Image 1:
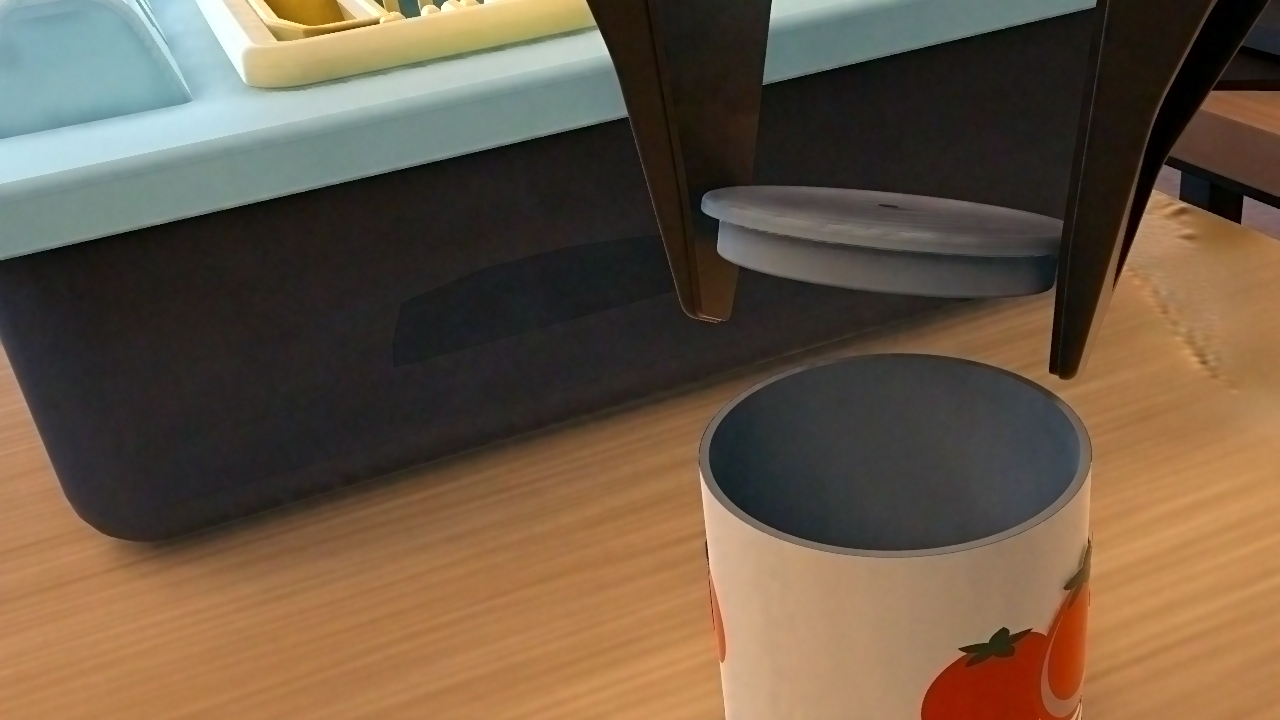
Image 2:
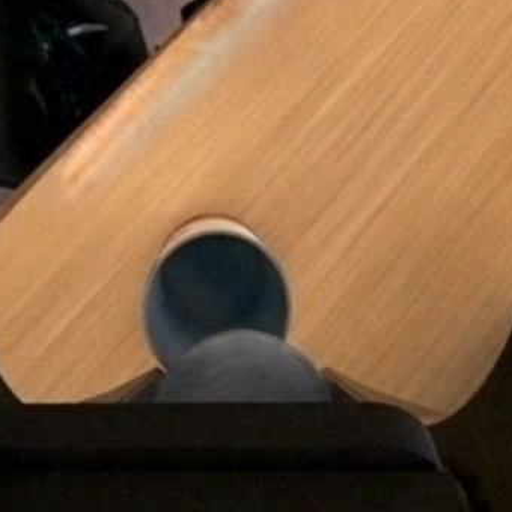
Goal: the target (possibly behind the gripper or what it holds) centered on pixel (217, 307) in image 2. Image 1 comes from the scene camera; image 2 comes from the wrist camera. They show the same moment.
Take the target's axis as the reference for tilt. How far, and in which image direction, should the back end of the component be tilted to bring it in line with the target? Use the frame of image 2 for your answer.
6° to the right
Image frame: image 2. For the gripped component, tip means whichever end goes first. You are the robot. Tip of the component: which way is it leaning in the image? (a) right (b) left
a
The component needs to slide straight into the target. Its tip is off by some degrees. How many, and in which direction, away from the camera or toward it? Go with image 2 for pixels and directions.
17 degrees, toward the camera.
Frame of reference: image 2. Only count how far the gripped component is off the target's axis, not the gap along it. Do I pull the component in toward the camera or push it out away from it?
Pull it in toward the camera, 21.0 mm.
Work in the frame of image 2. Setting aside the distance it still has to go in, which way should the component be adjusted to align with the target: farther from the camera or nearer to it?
Nearer
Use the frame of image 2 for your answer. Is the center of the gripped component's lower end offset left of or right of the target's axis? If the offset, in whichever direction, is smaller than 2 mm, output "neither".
Right
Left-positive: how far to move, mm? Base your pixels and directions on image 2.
2.7 mm
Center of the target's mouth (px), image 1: [890, 443]
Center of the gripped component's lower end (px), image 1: [882, 266]
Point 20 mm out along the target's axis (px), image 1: [885, 285]
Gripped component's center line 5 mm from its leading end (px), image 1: [886, 226]
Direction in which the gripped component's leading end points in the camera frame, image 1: [-0.08, 0.97, 0.23]
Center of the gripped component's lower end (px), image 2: [242, 402]
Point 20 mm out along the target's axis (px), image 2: [219, 327]
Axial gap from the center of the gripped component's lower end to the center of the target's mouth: 12.7 mm
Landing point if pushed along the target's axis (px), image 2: [238, 382]
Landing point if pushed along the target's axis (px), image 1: [884, 356]
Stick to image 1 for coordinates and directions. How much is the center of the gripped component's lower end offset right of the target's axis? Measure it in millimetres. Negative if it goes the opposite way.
-0.3
